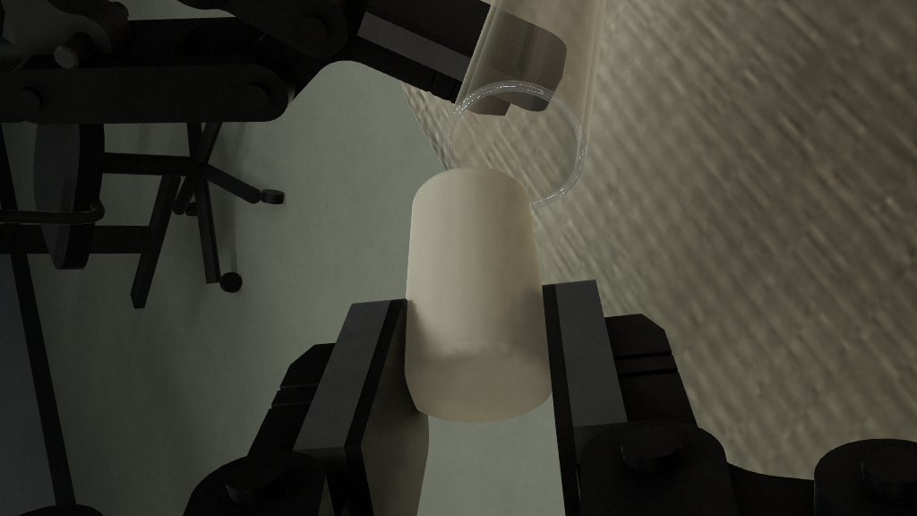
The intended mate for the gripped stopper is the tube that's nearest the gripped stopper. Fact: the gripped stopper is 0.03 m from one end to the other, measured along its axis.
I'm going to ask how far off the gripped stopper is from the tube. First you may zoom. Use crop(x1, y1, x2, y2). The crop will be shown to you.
crop(200, 0, 710, 510)
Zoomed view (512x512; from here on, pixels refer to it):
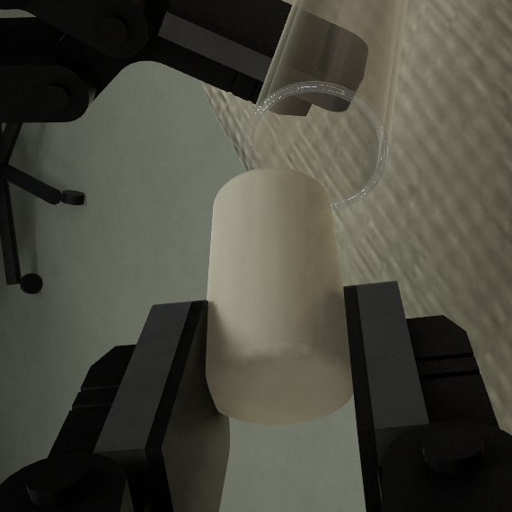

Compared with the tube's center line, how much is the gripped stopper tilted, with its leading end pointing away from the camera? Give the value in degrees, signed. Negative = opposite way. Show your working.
Leading end at [271, 202]
30 mm back along its center line: [279, 393]
If it were straight, that would be at [231, 339]
The difference has a component of 51.2 px away from the camera
At about 6.24 px/mm, that's 51.2 / 6.24 = 8.2 mm
Its tail end leans asin(8.2 / 30) = 16° that way, so its leading end points towards the camera
Answer: -16

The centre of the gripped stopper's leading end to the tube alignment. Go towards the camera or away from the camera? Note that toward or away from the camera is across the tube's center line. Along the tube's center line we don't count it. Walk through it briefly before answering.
Leading end at [271, 202], tube at [315, 151]
Gap along the axis ≈ 4.4 mm
Pushed straight in, it lands at [276, 185]
Its miss has a component of 43.6 px away from the camera
Scale that way ≈ 6.11 px/mm
Offset = 43.6 / 6.11 = 7.1 mm
Answer: Towards

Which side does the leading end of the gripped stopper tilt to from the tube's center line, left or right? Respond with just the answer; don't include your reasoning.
Left
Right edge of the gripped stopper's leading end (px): [329, 206]
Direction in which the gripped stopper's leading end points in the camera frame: [-0.02, -0.81, 0.59]
